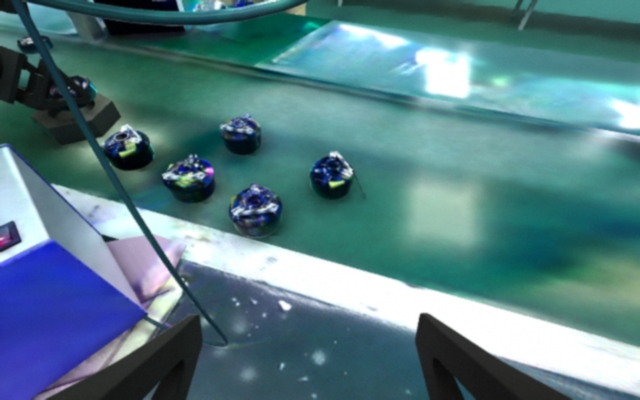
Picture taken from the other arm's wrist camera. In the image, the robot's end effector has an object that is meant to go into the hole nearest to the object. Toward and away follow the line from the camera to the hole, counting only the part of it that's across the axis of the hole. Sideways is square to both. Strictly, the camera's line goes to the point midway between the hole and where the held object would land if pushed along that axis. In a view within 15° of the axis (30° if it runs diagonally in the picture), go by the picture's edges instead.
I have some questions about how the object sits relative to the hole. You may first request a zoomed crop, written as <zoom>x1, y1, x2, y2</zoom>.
<zoom>20, 40, 150, 170</zoom>
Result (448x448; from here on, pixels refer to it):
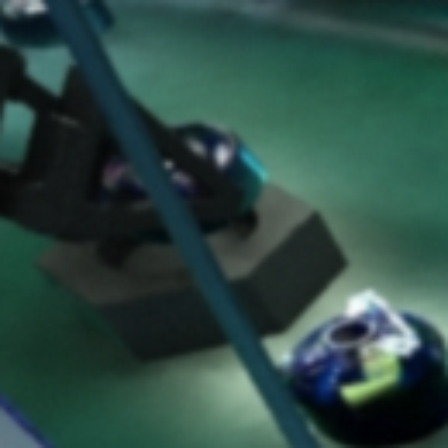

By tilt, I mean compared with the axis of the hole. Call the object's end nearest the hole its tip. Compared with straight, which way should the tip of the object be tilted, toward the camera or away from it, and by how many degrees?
Toward the camera, 4.1°

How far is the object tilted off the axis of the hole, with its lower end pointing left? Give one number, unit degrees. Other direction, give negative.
-10.5

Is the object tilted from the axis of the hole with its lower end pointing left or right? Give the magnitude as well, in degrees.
Right, 10.5°
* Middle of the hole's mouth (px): [179, 234]
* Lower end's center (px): [197, 199]
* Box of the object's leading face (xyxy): [126, 155, 267, 246]
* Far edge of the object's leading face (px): [174, 168]
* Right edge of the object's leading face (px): [263, 166]
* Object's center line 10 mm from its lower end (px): [180, 182]
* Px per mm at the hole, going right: 2.4
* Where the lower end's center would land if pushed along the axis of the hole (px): [218, 229]
